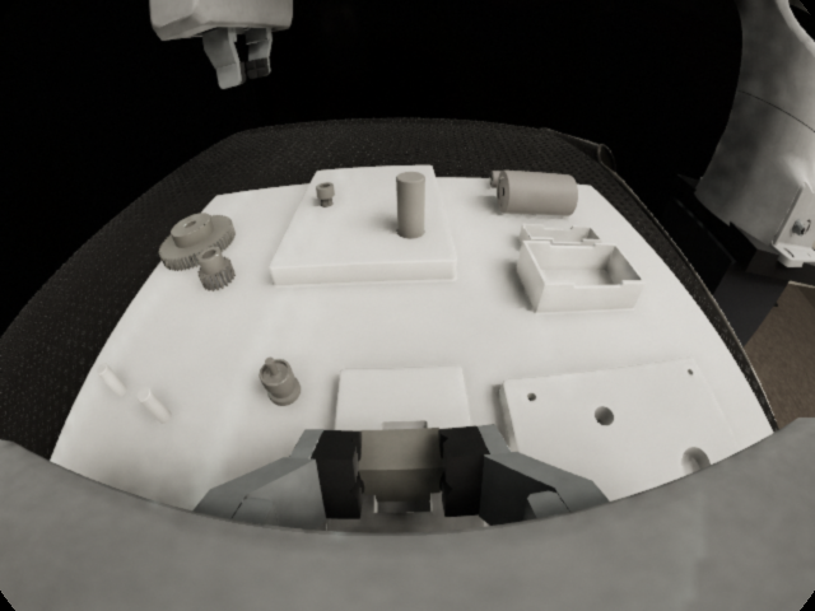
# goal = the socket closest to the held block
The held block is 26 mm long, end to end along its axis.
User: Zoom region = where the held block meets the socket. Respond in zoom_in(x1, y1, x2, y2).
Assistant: zoom_in(330, 410, 460, 540)
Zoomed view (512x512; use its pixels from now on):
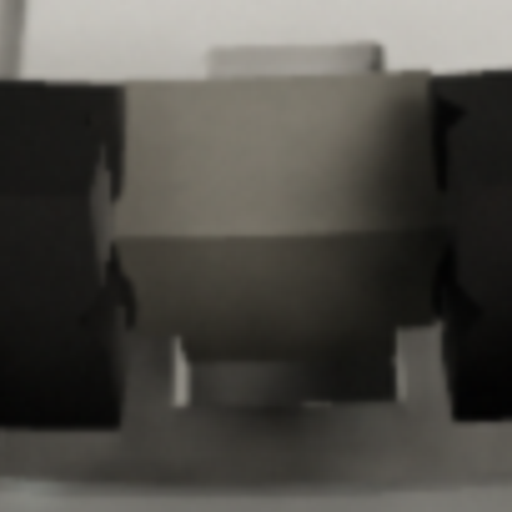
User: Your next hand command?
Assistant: Swing the held block's top 9° toward the camera, pivoting on its leading end. Shift the held block 1.5 mm toward the camera. Then guide it straight in.
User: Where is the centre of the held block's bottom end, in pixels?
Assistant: (288, 316)
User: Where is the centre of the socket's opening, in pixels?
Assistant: (288, 347)
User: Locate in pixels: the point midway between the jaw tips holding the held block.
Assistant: (280, 159)
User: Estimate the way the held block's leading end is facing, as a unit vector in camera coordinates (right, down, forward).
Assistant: [0.02, 0.82, 0.57]
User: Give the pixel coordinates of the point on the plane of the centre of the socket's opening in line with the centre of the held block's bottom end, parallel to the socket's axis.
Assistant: (290, 330)
